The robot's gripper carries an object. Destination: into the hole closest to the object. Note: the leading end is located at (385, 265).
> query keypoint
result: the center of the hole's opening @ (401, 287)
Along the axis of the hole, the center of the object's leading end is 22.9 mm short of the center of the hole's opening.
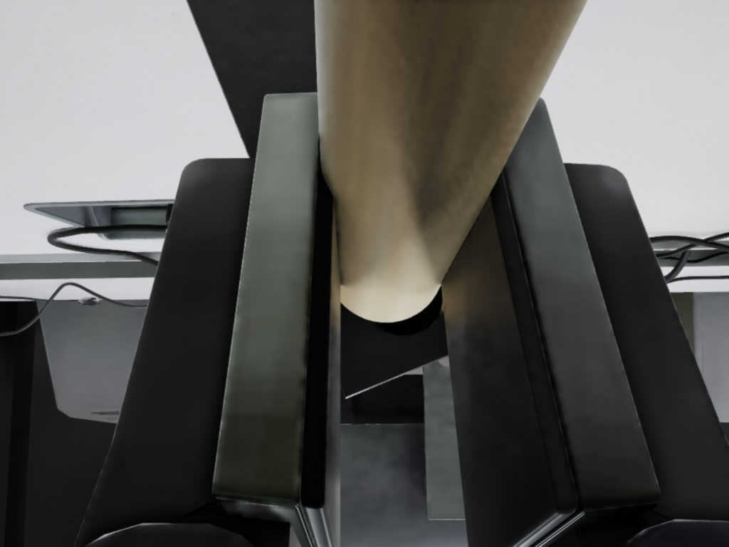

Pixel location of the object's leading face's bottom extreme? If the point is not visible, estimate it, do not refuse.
(386, 322)

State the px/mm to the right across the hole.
6.1

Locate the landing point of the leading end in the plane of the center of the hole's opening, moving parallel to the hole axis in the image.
(391, 281)

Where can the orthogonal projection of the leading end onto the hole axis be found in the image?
(397, 272)

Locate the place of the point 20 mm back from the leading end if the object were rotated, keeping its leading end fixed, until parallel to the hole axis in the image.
(374, 239)

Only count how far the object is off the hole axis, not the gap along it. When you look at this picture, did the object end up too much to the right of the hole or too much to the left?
left

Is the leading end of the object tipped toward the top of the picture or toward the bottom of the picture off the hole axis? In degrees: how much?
down, 9.7 degrees

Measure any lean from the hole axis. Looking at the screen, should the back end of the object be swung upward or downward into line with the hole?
downward

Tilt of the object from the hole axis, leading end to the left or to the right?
left

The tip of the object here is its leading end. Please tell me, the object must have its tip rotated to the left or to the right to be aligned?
To the right.

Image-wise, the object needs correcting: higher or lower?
Lower
